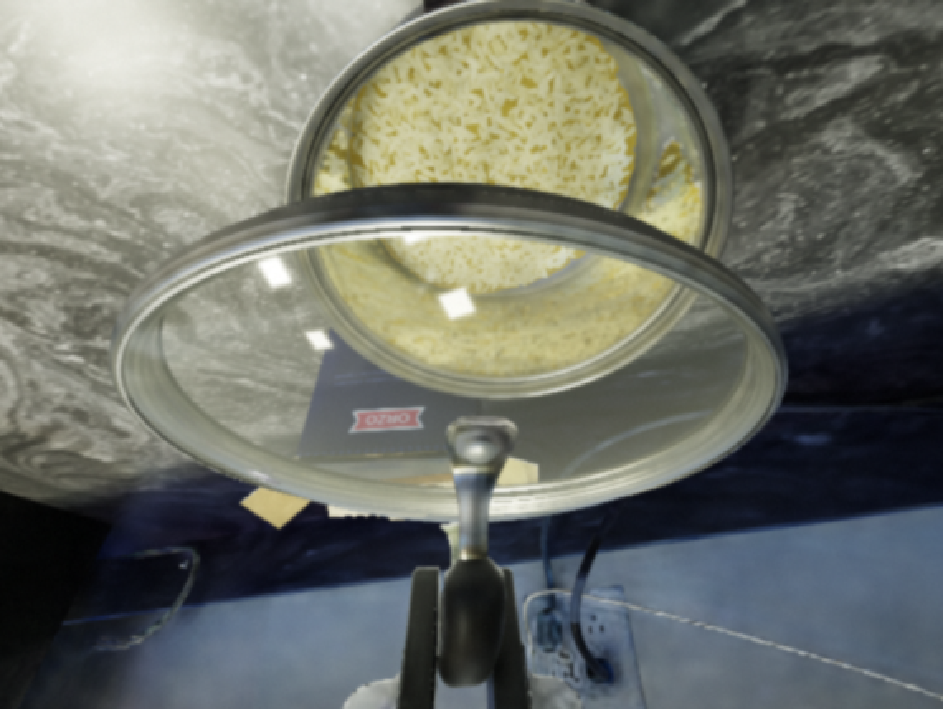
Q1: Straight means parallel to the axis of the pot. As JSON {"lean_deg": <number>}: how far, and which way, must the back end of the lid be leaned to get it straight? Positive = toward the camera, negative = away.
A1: {"lean_deg": 8}
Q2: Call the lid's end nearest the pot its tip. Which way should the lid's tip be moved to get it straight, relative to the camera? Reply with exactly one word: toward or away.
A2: away
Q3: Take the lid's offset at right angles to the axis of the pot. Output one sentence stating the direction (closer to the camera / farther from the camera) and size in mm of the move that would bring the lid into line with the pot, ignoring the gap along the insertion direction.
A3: Move it 3 mm farther from the camera.
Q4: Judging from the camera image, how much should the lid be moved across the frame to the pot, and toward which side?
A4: 17 mm toward the right
